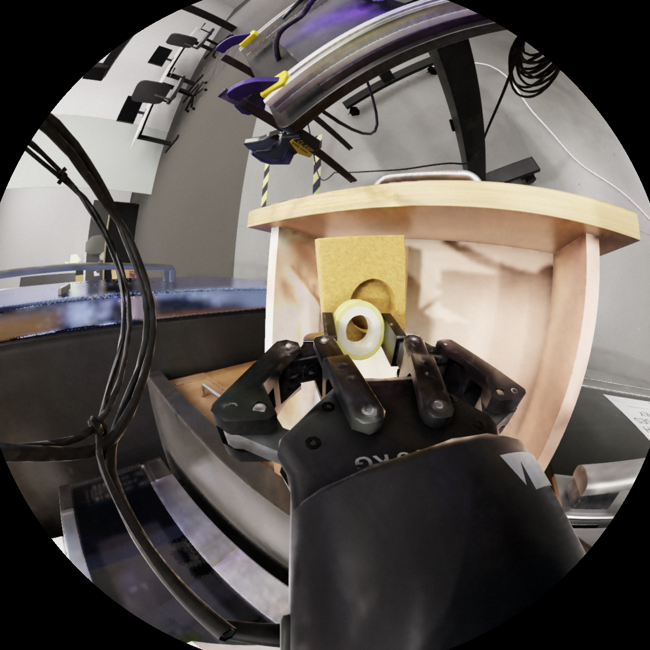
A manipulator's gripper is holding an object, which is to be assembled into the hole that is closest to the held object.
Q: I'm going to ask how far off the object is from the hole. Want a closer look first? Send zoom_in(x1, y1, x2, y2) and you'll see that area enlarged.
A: zoom_in(280, 250, 420, 390)
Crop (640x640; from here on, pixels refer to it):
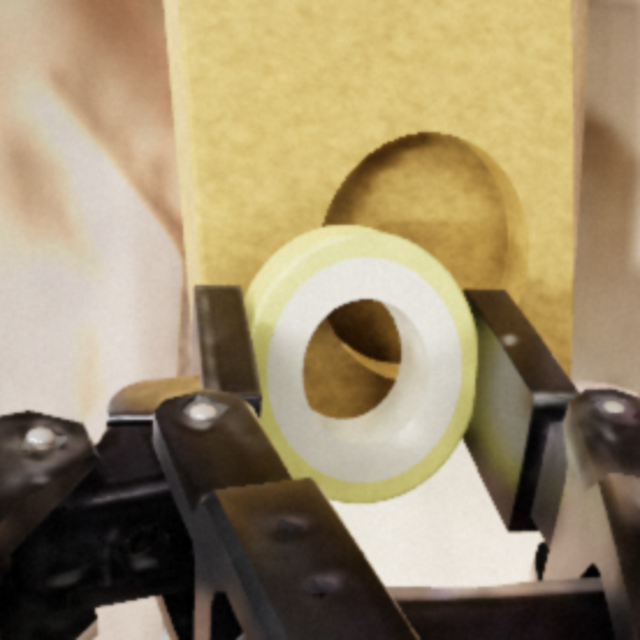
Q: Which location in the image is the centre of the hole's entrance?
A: [426, 260]
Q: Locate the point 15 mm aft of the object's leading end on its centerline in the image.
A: [363, 373]
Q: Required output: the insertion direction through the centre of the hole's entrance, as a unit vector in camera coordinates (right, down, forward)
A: [-0.13, -0.31, 0.94]
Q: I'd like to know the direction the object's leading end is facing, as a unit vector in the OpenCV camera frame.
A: [-0.06, -0.19, 0.98]
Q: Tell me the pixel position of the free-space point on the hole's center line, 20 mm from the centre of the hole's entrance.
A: [467, 292]
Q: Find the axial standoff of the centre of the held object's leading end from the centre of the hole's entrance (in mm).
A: 11 mm
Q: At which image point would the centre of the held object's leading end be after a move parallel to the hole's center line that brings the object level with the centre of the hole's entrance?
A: [328, 332]
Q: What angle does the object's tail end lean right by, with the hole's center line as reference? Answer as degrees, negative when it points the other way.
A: -4
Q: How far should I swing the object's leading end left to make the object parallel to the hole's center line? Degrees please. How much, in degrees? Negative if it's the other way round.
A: 4
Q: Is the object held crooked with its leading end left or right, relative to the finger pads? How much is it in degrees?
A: left, 1°
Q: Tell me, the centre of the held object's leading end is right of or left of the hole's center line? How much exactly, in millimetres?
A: left, 17 mm
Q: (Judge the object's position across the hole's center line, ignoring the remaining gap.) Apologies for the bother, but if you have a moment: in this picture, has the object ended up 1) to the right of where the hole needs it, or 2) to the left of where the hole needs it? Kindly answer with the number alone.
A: 2
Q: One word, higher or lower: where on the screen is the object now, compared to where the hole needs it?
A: lower
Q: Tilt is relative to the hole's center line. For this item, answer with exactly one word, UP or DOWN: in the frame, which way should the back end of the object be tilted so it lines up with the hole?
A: DOWN
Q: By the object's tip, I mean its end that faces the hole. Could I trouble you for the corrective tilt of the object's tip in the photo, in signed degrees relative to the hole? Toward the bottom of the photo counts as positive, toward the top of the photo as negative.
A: -8°
